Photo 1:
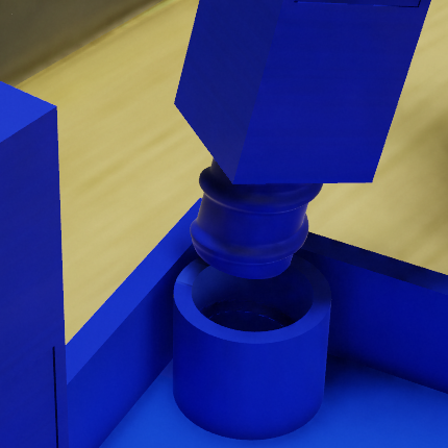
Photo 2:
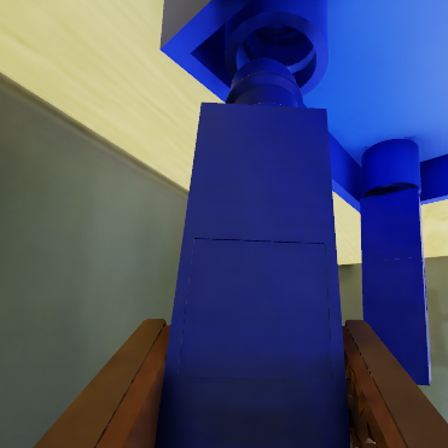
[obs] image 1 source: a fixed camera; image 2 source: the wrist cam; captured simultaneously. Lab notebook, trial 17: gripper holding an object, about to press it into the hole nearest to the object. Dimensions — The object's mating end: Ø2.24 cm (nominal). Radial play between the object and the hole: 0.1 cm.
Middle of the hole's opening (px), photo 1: [252, 292]
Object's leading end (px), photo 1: [239, 251]
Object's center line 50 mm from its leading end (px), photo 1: [304, 24]
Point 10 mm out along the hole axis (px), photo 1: [254, 252]
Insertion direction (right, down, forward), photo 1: [-0.01, 0.78, 0.62]
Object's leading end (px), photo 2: [263, 91]
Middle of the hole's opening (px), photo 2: [276, 64]
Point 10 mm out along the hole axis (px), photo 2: [275, 93]
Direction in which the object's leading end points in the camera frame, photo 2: [0.02, -0.93, 0.37]
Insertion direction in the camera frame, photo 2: [0.02, -0.99, 0.15]
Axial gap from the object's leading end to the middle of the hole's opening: 8 mm
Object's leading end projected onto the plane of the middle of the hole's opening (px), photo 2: [264, 67]
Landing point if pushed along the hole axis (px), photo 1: [238, 284]
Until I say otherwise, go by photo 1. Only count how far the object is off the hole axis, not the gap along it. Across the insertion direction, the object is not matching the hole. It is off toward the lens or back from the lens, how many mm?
Back from the lens, 3 mm.
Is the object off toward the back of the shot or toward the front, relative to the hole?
Toward the back
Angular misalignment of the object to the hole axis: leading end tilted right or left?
Left
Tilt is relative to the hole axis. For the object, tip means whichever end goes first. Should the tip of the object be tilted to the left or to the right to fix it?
The tip should be tilted to the right.
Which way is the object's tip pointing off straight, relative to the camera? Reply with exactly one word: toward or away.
toward
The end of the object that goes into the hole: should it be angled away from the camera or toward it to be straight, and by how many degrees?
Away from the camera, 5.8°
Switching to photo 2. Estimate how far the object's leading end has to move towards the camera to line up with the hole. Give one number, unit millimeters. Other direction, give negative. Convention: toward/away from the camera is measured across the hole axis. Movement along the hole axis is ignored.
+1
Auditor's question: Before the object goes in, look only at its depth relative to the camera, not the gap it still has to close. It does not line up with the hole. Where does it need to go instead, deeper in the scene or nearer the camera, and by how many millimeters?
Nearer the camera, 1 mm
